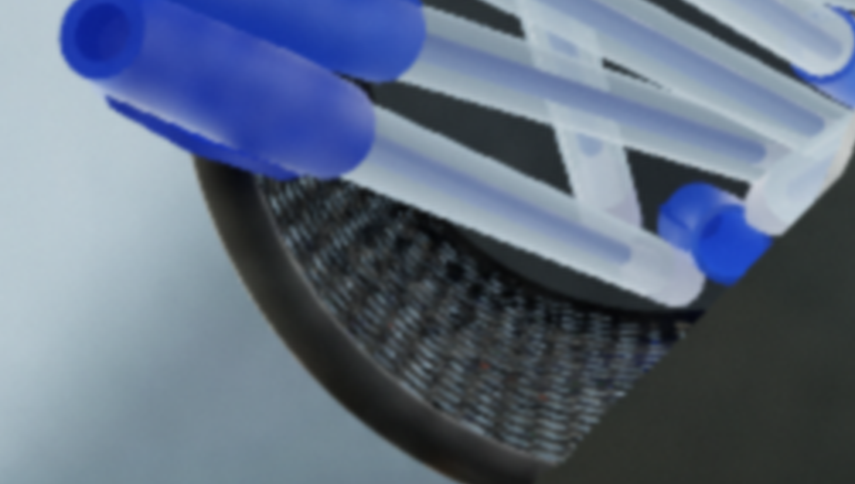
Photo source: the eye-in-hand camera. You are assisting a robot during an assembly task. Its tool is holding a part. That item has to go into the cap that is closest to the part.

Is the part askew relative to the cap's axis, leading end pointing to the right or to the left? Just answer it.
Left

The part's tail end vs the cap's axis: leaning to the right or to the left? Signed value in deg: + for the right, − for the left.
6

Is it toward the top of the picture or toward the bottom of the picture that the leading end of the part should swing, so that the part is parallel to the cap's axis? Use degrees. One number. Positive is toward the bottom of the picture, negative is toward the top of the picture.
-13

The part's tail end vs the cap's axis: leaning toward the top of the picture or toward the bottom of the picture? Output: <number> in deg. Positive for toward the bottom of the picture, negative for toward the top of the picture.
-13

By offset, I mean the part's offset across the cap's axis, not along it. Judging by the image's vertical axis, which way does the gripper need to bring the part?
Down

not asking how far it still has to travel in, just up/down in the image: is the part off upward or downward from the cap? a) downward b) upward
b

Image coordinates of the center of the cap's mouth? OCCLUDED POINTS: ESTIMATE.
(731, 244)

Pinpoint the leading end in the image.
(747, 221)

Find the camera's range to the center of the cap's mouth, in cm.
29.5 cm

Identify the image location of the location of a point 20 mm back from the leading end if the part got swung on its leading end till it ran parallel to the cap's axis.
(770, 239)

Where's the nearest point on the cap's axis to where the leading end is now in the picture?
(732, 245)

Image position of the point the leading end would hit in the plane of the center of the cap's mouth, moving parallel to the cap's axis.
(746, 220)

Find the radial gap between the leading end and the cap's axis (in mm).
3
